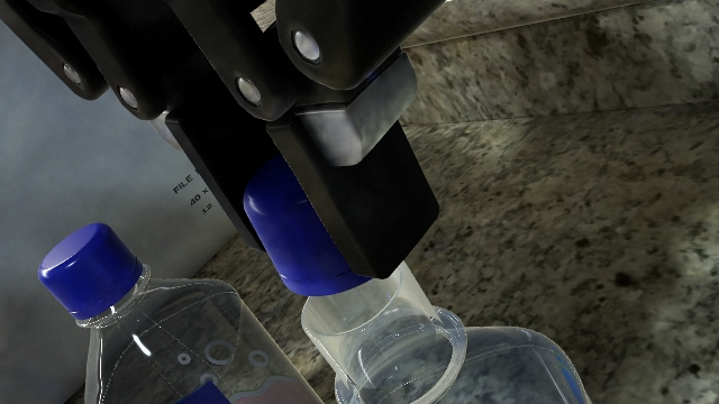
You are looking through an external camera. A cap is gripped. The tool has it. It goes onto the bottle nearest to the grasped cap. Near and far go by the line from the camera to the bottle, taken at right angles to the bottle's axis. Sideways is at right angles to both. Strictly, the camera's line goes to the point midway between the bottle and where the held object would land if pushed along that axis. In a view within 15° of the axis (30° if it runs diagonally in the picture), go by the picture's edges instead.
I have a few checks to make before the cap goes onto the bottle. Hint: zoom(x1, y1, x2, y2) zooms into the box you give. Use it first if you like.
zoom(230, 150, 470, 390)
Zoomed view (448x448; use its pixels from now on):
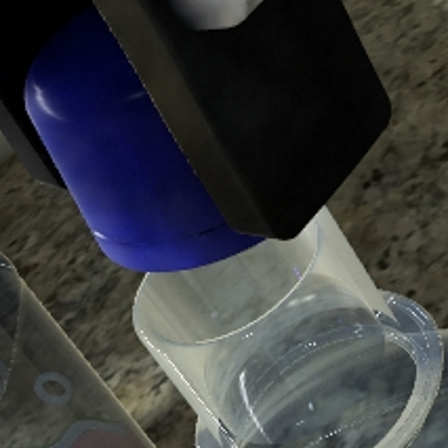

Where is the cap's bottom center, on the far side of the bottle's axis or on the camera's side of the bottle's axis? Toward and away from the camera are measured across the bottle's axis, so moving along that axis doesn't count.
far side

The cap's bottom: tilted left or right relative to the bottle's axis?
left

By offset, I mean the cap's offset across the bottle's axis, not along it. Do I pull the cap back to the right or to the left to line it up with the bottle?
left

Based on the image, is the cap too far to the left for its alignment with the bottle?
No

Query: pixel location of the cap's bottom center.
(219, 184)

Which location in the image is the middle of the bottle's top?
(230, 268)

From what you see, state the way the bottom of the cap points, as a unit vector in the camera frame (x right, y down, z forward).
[0.38, 0.81, 0.45]

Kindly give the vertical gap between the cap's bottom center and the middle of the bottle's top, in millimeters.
5.1

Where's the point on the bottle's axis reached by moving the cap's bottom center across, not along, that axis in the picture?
(208, 236)

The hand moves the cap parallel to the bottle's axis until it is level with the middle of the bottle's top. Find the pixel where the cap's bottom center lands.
(240, 215)
